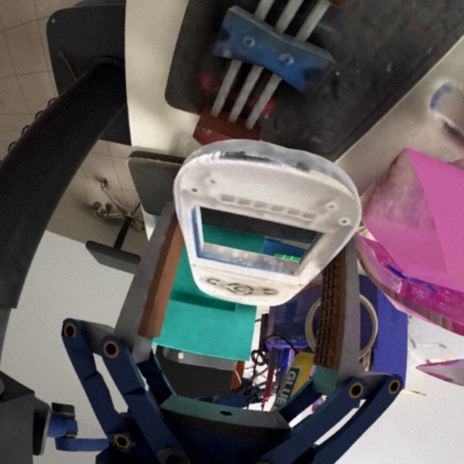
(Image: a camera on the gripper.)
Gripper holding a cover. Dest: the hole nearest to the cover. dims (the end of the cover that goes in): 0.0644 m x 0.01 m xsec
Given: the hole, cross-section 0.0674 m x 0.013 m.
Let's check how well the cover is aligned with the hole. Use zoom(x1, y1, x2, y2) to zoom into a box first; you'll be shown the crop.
zoom(80, 60, 350, 330)
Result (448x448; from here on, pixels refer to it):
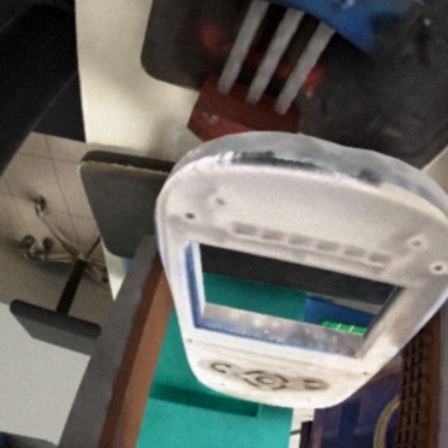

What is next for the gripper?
Swing the cover's tail end 6 deg down in the image, pivoting on its leading end. Shift the cover 34.1 mm left. Then guide it straight in.
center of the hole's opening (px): [191, 392]
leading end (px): [265, 394]
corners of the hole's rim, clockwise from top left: [126, 365], [265, 391], [261, 418], [119, 390]
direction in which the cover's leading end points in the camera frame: [-0.07, 0.55, 0.83]
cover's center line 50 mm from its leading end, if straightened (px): [281, 365]
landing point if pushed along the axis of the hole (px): [264, 396]
